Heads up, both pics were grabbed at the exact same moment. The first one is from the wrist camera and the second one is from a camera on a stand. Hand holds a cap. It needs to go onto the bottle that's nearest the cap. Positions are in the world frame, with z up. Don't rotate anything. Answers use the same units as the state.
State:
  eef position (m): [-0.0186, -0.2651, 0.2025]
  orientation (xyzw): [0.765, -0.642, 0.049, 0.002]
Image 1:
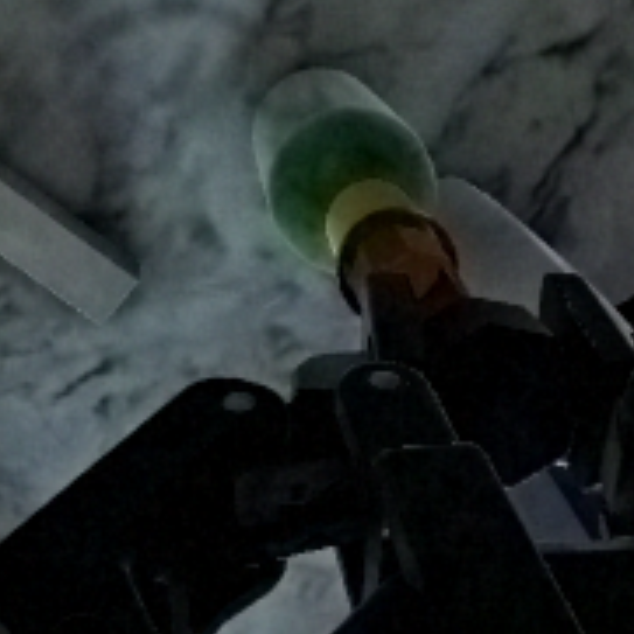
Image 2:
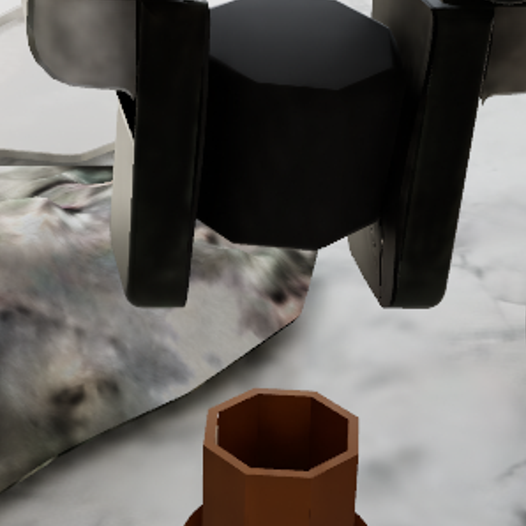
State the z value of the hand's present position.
0.2025 m
